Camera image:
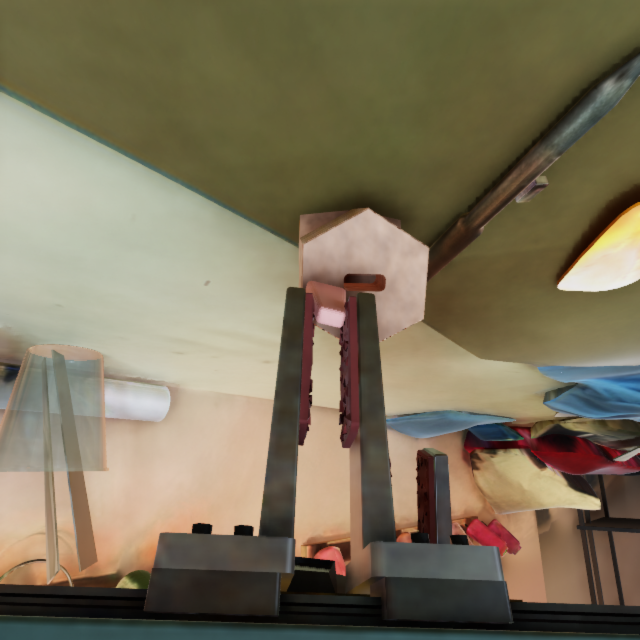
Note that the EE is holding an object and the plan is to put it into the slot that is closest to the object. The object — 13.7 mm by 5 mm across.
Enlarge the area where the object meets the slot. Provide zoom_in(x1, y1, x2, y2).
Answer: zoom_in(220, 170, 400, 350)
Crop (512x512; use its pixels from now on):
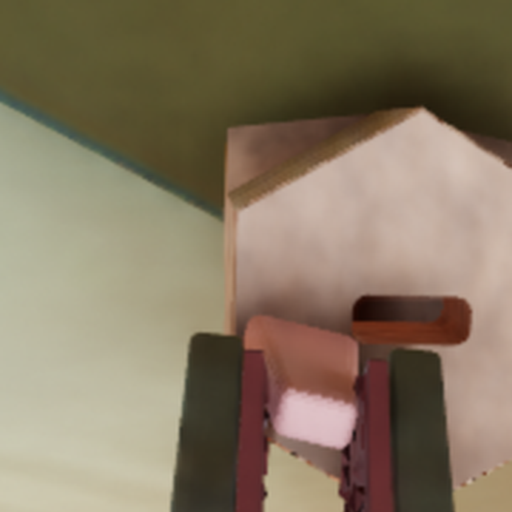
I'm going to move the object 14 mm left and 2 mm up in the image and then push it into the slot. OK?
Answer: No. That move goes the wrong way. Tilt the object's back end 4° up in the image, pivoting on its leading end. Twist it 13° counterclockwise, as seen from its back end. Move the object 14 mm right and 2 mm up in the image. Then push it straight in.
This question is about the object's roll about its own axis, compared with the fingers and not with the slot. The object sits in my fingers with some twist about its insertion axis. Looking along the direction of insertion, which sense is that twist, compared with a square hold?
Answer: Clockwise
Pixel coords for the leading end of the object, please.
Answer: (300, 342)
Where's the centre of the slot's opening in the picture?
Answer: (411, 320)
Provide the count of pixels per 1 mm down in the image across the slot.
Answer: 8.1
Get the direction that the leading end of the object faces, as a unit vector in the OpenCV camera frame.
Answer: [-0.03, -0.29, 0.96]
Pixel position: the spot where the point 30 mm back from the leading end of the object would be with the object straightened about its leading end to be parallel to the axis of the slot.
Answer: (321, 388)
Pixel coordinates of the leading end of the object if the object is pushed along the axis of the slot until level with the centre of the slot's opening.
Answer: (299, 339)
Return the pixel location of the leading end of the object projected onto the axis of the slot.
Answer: (414, 322)
